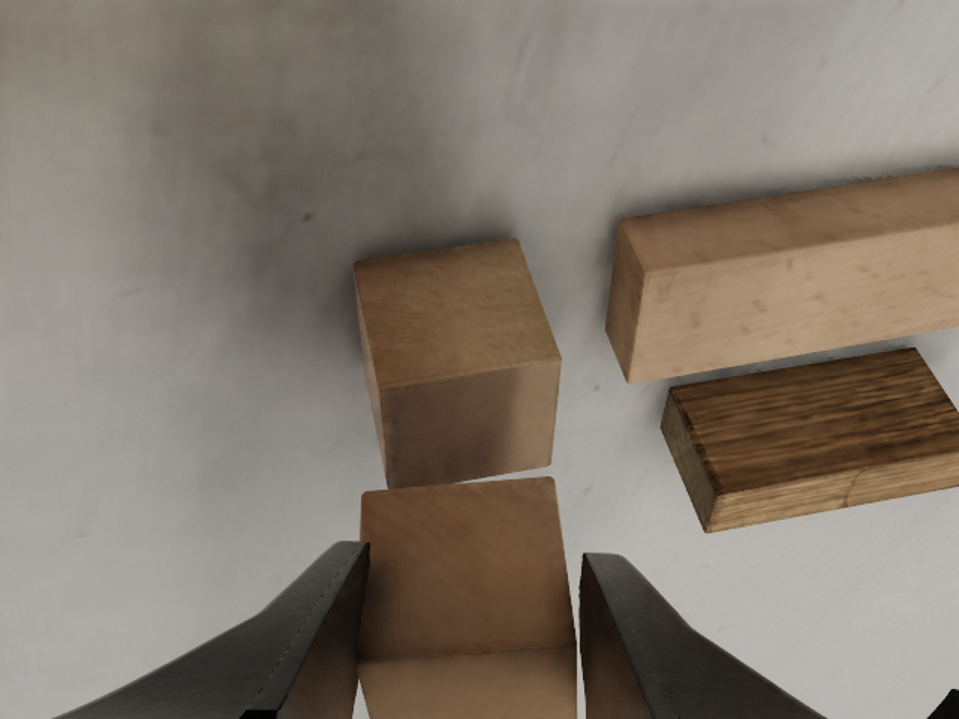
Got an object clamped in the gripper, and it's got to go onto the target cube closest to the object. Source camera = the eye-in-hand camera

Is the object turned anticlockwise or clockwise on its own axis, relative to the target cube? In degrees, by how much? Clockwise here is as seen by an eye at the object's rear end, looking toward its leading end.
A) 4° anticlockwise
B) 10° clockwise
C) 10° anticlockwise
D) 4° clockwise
A
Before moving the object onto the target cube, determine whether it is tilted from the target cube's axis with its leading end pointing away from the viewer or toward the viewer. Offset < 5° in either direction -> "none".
Away
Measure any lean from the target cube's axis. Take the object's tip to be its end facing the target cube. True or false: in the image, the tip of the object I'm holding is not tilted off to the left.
True
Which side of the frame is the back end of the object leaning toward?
Left
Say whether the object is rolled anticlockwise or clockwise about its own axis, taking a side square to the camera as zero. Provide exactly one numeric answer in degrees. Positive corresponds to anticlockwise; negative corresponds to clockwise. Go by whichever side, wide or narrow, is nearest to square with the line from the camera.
3
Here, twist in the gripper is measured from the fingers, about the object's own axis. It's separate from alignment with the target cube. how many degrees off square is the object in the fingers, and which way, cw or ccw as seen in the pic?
5° ccw
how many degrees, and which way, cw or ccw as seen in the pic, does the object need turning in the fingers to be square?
5° cw
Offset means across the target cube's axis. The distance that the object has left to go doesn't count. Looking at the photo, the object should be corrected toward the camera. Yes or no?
Yes
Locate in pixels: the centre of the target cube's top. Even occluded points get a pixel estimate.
x=472, y=431
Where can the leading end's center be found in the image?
x=464, y=541
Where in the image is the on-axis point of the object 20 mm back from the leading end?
x=470, y=649
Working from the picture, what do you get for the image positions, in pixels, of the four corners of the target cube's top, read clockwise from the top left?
x=377, y=388, x=564, y=358, x=553, y=468, x=388, y=497
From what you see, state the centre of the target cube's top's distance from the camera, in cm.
17.8 cm
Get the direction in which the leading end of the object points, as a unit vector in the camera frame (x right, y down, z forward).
[-0.05, -0.67, 0.74]
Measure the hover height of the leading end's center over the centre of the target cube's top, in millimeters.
16.7
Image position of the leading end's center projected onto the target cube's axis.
x=494, y=513
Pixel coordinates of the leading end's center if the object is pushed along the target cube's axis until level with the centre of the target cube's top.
x=444, y=459
